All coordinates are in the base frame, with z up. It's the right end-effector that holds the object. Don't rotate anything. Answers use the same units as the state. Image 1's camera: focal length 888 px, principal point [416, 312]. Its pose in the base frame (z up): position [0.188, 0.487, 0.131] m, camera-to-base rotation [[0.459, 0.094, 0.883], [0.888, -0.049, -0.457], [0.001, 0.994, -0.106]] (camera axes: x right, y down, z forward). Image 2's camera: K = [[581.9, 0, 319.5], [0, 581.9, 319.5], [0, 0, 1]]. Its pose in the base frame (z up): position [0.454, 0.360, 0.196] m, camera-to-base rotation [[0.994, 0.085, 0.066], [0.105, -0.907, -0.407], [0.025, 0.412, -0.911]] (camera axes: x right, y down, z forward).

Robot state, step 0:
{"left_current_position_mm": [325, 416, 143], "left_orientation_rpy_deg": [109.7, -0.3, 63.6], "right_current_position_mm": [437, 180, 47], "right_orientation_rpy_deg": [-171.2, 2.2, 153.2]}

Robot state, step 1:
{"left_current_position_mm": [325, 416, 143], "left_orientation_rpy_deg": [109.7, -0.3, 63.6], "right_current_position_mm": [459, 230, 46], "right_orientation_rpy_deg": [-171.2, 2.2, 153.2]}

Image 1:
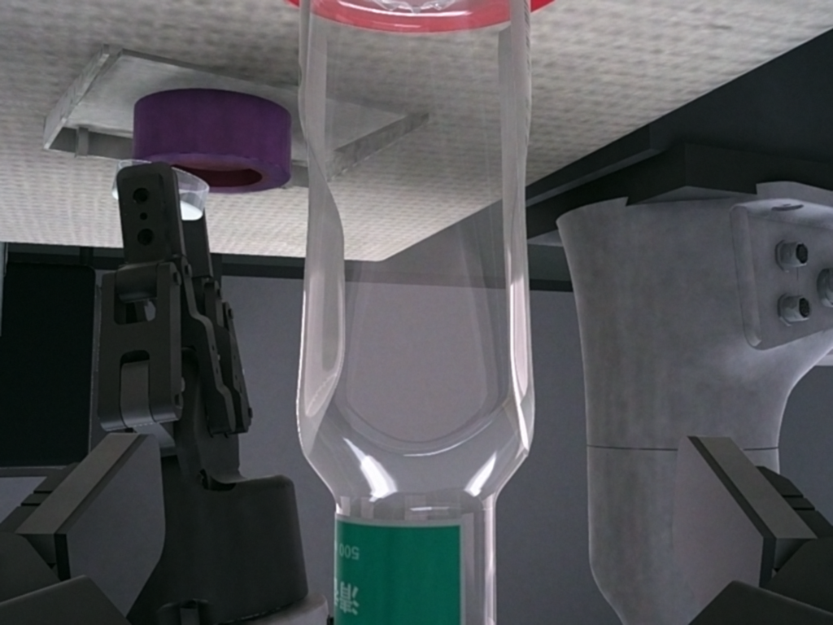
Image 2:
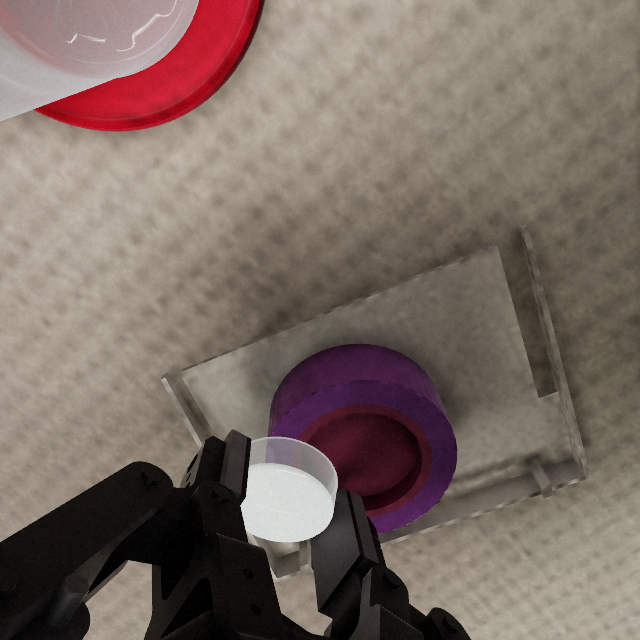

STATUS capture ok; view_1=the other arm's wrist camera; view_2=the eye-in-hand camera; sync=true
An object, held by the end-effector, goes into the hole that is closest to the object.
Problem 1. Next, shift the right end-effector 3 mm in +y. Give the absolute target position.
[459, 233, 46]
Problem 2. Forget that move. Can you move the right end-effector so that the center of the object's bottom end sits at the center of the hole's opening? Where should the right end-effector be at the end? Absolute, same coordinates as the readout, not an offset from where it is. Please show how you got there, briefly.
Now at [459, 230, 46]
Move by [27, 3, -7]
x: 459 + 27 = 486
y: 230 + 3 = 233
z: 46 - 7 = 39
Final answer: [486, 233, 39]
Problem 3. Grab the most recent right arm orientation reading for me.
[-171.2, 2.2, 153.2]
